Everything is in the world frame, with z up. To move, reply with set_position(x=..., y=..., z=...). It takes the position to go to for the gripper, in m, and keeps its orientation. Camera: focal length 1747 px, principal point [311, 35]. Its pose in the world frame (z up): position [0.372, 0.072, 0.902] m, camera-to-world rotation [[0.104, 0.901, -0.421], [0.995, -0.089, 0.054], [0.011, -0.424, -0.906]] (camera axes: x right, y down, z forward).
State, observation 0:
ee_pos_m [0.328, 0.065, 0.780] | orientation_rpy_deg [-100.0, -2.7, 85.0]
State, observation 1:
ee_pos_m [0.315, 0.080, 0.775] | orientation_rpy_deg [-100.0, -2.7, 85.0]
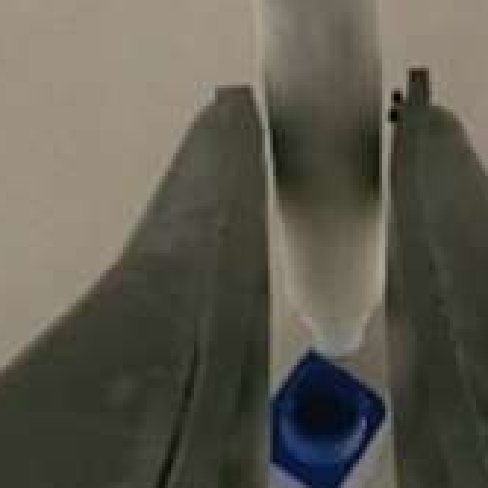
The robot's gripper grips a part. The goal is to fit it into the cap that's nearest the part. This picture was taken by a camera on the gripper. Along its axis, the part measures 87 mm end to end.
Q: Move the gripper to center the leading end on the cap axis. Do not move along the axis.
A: set_position(x=0.318, y=0.078, z=0.775)
